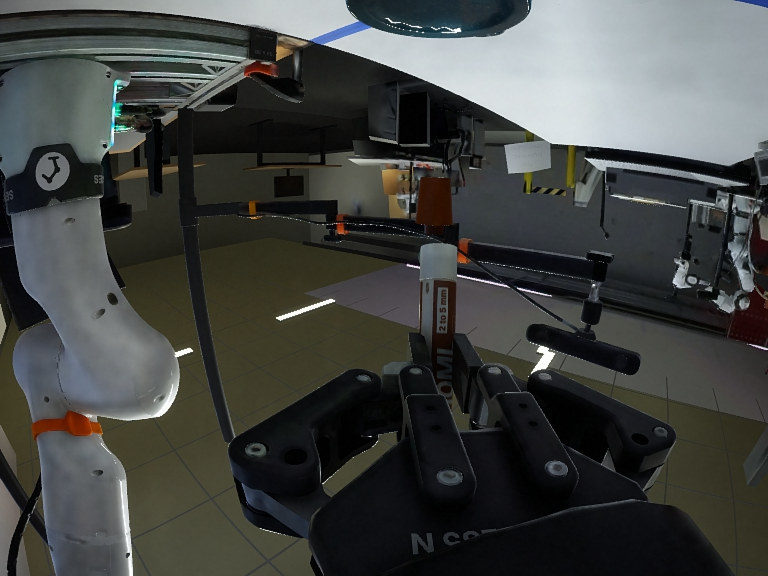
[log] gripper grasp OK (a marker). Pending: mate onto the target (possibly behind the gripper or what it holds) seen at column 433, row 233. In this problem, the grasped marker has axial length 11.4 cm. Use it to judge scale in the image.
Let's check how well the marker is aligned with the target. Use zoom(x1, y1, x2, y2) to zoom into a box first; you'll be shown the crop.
zoom(400, 200, 500, 300)
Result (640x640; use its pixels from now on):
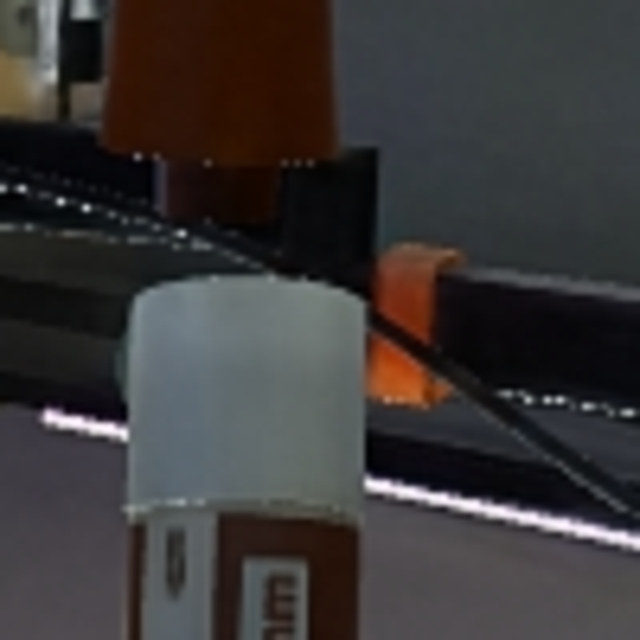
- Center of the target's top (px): (217, 215)
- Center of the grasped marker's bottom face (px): (248, 304)
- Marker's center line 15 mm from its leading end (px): (245, 499)
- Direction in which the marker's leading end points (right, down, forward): [0.04, -0.99, 0.13]
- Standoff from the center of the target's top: 5.9 mm
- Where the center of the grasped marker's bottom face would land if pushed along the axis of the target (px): (251, 228)
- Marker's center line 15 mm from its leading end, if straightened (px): (240, 494)

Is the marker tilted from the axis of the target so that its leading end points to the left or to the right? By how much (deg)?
1° left

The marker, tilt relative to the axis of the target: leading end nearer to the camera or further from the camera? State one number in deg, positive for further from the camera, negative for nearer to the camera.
25

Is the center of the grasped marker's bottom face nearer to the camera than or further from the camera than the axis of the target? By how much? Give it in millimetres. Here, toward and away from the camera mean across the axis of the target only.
Can't tell exactly from this view: somewhere between 15.0 mm nearer and 0.0 mm. A closer look or another angle would help.
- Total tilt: 25°
